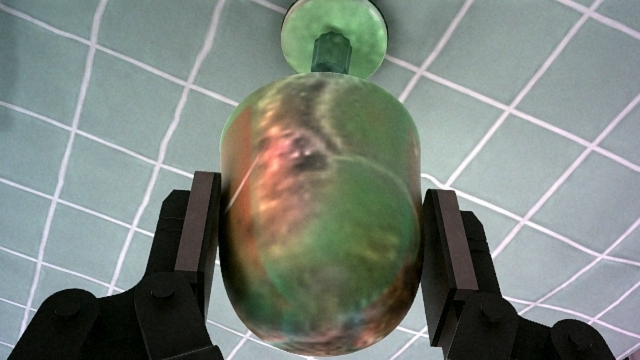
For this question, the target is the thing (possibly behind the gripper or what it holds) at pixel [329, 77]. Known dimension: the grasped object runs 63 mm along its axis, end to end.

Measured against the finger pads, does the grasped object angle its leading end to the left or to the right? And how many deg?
0°
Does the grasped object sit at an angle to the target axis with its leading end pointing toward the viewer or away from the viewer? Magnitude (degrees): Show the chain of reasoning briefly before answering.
If it were straight, the grasped object would be seen about 40° from end-on
It's seen about 41° from end-on
Its back end leans 41 - 40 = 1° away from the viewer, so its leading end points toward the viewer
=> toward, 1°
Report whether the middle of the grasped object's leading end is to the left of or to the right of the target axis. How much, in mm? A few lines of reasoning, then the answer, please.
Leading end at (320, 153), target at (329, 77)
Gap along the axis ≈ 36.1 mm
Pushed straight on, it lands at (329, 86)
Its miss has a component of 1.5 px to the right
Scale that way ≈ 2.94 px/mm
Offset = 1.5 / 2.94 = 0.5 mm
=> right, 0.5 mm
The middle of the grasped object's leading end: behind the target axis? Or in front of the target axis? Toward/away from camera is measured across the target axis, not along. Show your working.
Leading end at (320, 153), target at (329, 77)
Gap along the axis ≈ 36.1 mm
Pushed straight on, it lands at (329, 86)
Its miss has a component of 8.4 px away from the viewer
Scale that way ≈ 2.47 px/mm
Offset = 8.4 / 2.47 = 3.4 mm
=> behind
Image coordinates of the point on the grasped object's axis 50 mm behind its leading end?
(321, 283)
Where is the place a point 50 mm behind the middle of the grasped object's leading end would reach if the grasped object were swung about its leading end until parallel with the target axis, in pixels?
(303, 279)
